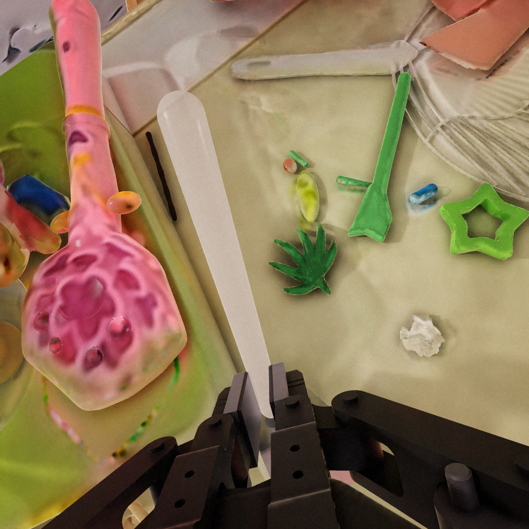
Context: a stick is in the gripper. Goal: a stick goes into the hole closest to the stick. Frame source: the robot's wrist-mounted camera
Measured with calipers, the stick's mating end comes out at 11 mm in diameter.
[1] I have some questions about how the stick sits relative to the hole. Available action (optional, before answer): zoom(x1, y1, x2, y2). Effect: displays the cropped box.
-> zoom(230, 340, 340, 450)
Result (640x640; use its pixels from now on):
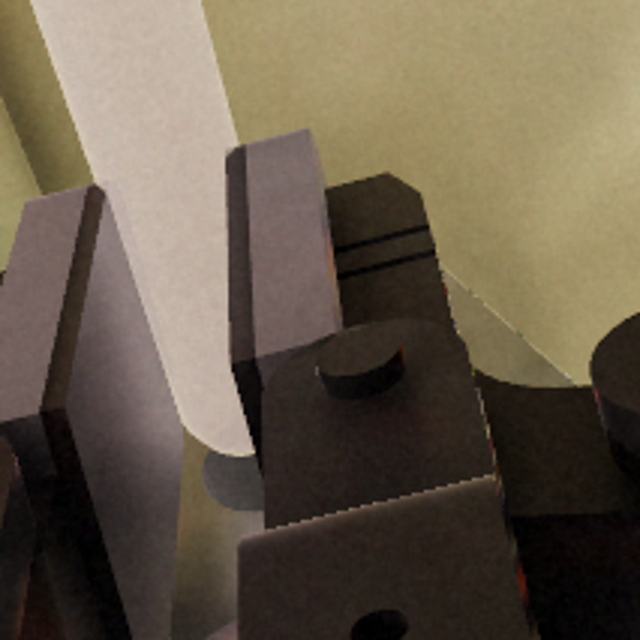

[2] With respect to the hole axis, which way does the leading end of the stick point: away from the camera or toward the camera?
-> toward

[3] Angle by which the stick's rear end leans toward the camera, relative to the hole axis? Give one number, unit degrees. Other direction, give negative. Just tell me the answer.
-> -2.0

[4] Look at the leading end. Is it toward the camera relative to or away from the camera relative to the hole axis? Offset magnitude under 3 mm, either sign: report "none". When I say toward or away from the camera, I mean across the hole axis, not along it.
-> none

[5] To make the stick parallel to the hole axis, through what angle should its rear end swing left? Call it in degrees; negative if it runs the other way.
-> 3.5

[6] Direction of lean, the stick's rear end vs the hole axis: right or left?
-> right

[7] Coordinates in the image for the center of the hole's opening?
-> (282, 449)

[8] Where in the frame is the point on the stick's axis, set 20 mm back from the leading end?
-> (184, 213)

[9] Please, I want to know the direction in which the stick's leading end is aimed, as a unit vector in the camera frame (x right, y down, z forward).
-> [0.28, 0.95, 0.15]

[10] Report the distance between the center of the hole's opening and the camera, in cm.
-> 17.5 cm

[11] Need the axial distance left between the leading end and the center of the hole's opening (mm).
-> 2.0 mm

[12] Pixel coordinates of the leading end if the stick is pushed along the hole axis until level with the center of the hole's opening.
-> (263, 462)

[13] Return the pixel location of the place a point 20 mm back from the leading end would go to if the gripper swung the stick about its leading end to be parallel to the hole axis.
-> (171, 222)

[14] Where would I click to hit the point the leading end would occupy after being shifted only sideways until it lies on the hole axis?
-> (274, 428)
